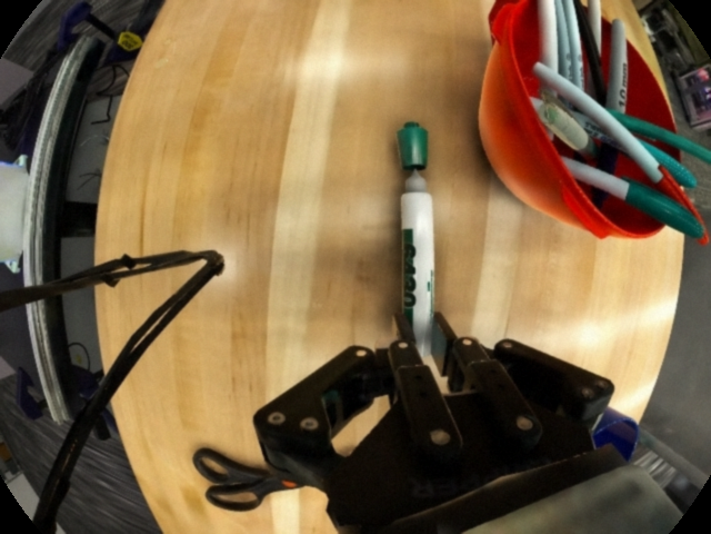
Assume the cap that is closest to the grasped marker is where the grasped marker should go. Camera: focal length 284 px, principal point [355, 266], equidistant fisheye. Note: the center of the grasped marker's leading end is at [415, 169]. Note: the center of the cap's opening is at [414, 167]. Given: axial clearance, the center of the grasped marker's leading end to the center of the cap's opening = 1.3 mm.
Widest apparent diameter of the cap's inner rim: 24 px
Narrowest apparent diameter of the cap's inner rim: 6 px
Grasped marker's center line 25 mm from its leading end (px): [417, 212]
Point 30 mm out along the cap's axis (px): [416, 219]
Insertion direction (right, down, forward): [-0.02, -1.00, -0.09]
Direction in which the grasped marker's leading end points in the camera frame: [-0.02, -1.00, -0.07]
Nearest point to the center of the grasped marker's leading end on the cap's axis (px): [414, 170]
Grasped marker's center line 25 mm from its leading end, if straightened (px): [417, 212]
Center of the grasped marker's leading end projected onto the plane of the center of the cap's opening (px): [415, 166]

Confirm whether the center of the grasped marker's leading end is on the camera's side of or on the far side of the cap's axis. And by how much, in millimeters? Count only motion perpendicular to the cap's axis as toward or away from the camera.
Hard to tell from this view: probably between 8.0 mm to the camera's side and 3.0 mm to the far side. A closer look or another angle would help.

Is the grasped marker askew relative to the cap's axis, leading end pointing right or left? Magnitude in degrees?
0 degrees
